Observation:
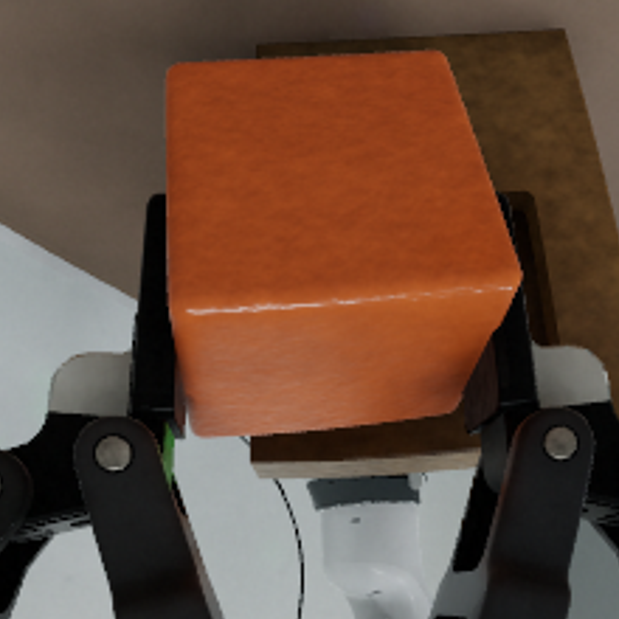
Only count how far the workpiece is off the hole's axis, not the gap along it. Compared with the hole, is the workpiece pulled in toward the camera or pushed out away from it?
Pulled in

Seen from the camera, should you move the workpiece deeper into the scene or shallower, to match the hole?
Deeper

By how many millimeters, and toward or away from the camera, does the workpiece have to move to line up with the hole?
20.2 mm away from the camera.

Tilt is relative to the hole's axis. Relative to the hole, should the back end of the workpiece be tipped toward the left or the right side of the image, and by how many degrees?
Toward the left side, 4 degrees

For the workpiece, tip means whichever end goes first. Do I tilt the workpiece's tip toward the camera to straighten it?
No.

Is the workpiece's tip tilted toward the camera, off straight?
Yes.

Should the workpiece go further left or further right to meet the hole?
right

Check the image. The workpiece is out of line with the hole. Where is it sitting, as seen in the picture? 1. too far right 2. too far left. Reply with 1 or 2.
2

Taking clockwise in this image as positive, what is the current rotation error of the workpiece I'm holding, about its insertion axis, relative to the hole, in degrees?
-6°

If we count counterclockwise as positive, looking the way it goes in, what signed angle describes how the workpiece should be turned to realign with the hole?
-6°

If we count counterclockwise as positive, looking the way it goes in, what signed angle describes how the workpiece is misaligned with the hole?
6°

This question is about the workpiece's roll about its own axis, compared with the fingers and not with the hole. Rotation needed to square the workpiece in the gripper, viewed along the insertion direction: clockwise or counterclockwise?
Clockwise
